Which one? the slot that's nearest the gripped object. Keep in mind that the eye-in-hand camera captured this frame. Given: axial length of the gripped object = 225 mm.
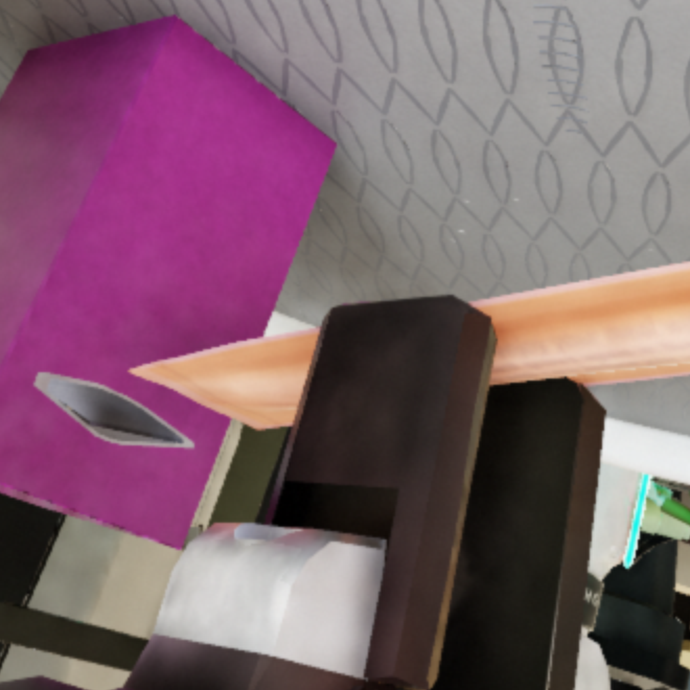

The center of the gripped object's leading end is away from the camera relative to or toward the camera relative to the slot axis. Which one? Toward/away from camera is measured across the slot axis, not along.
toward
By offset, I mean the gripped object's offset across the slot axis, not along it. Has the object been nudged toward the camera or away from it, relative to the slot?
Toward it
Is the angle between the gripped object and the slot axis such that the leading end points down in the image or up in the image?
down
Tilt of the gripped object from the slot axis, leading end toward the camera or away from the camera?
toward
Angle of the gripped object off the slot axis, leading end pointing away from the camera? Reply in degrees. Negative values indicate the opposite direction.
-2.1
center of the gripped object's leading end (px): (195, 400)
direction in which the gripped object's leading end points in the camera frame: [-0.80, 0.25, 0.55]
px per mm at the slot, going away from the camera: 5.3
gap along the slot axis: 21.2 mm
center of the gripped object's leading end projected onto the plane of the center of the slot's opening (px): (114, 387)
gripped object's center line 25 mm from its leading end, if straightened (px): (312, 418)
